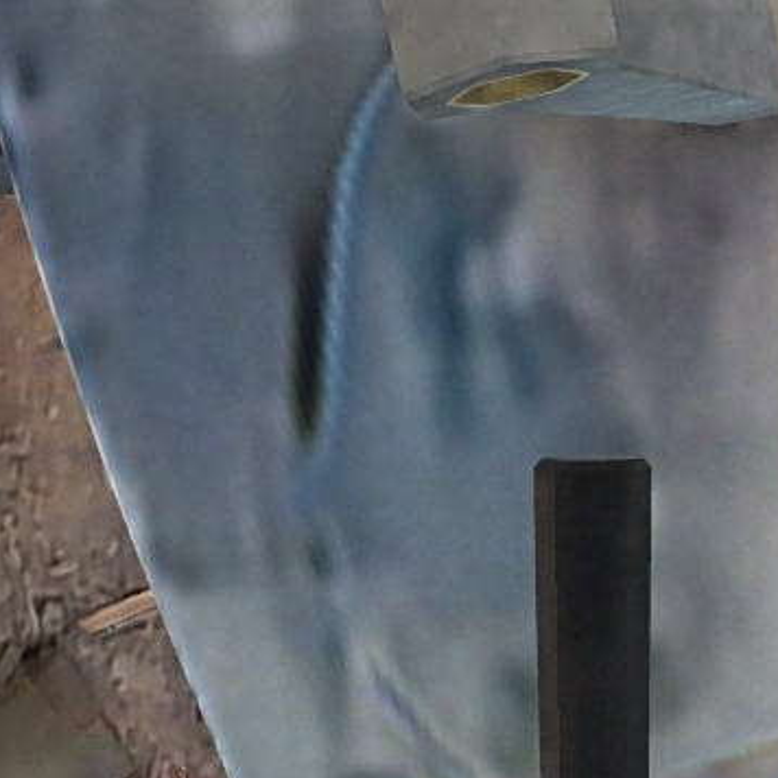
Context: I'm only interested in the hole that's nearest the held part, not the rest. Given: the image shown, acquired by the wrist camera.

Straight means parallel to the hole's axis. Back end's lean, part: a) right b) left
b

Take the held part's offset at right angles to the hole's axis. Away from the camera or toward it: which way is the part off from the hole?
toward

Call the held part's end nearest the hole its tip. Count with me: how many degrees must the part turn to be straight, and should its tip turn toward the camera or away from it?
5 degrees, toward the camera.

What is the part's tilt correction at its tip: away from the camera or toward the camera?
The tip needs 5° toward the camera.
